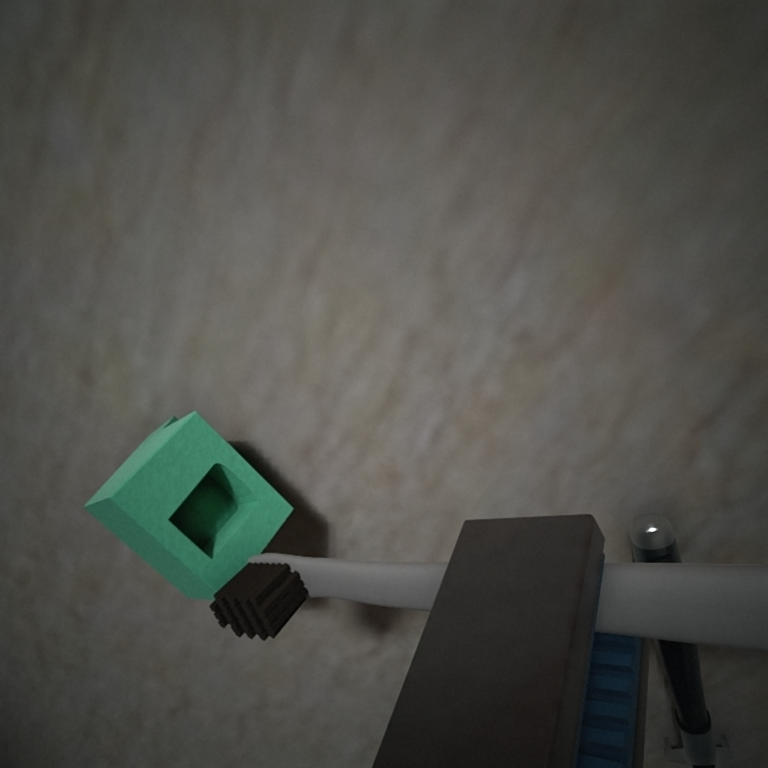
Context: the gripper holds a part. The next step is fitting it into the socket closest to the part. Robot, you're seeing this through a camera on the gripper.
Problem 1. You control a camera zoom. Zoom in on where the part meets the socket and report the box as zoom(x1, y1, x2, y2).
zoom(50, 348, 470, 768)
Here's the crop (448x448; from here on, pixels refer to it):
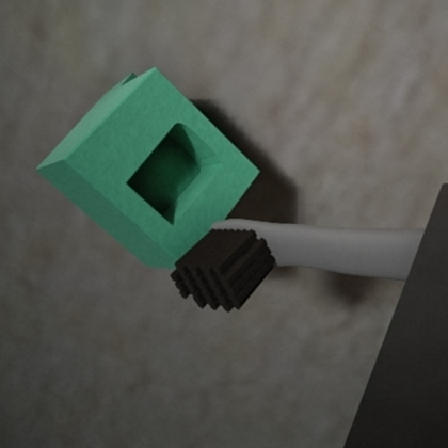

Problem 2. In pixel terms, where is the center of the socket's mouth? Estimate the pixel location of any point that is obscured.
[177, 171]

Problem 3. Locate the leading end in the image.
[197, 260]

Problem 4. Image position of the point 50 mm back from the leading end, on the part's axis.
[365, 271]

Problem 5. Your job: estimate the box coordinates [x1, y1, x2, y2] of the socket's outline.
[123, 118, 226, 227]

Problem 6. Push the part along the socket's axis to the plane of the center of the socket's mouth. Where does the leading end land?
[179, 260]

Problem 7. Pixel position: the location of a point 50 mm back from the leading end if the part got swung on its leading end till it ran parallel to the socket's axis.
[317, 267]

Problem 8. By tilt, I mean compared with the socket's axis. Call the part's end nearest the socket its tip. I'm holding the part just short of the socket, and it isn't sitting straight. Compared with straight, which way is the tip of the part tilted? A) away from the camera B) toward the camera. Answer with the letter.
B

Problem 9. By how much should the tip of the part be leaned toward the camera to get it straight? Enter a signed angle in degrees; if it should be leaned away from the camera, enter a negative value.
-14°

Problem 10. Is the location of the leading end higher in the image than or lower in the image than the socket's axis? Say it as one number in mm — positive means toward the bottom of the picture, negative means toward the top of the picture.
22

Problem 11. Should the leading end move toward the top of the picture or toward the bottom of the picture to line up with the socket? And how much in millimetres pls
up, 22 mm

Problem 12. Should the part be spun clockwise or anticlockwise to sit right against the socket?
anticlockwise

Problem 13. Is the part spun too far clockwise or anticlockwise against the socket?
clockwise

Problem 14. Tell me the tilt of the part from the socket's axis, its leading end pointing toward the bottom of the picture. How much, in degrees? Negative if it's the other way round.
-3

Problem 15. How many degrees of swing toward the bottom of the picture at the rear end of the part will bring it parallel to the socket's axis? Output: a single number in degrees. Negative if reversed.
-3
